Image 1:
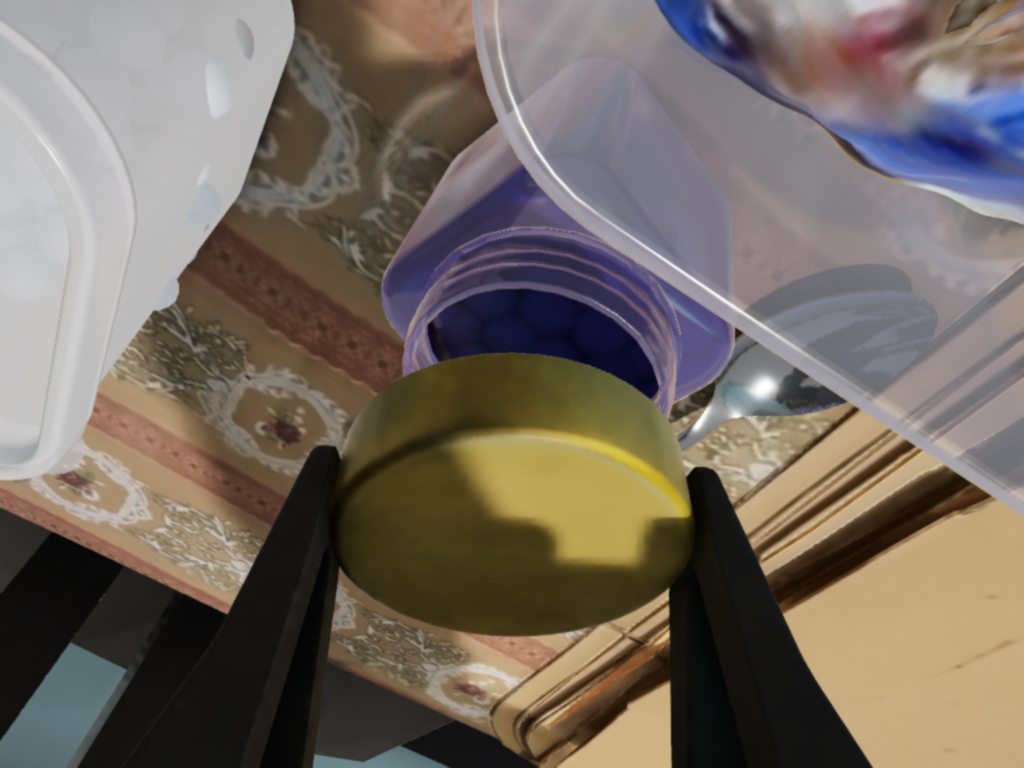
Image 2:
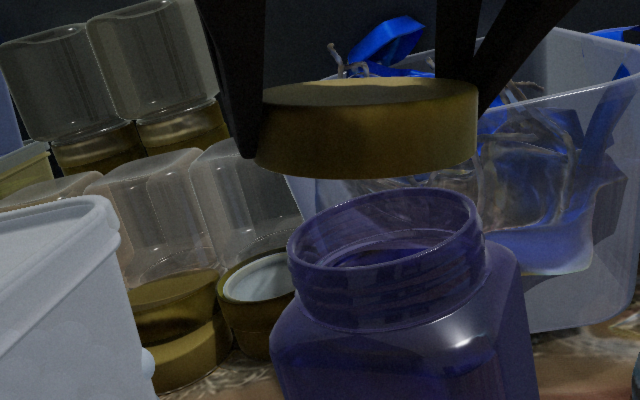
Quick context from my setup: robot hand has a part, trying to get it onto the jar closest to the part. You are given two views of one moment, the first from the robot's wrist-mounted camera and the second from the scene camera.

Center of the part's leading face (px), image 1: (512, 475)
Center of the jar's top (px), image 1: (531, 396)
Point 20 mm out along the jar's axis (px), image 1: (510, 472)
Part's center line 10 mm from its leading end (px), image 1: (511, 524)
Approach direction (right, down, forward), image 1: [0.20, -0.64, 0.74]
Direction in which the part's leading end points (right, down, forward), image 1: [0.02, -0.70, 0.71]
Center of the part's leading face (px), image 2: (362, 149)
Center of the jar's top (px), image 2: (378, 222)
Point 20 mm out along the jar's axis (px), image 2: (361, 153)
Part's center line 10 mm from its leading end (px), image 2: (360, 110)
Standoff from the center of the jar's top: 21 mm
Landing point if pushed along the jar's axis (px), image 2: (379, 221)
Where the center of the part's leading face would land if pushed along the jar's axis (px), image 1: (534, 395)

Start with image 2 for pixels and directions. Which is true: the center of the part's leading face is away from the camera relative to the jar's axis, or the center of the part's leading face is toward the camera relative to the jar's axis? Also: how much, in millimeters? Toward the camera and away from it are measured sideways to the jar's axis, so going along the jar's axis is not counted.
0 mm

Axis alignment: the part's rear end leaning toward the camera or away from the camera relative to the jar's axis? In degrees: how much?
1° away

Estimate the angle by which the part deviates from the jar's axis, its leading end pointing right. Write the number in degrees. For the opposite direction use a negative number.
-11

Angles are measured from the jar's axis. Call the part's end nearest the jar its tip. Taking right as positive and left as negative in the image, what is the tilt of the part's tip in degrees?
-11°

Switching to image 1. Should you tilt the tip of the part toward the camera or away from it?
away

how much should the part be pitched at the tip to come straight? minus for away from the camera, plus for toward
-2°
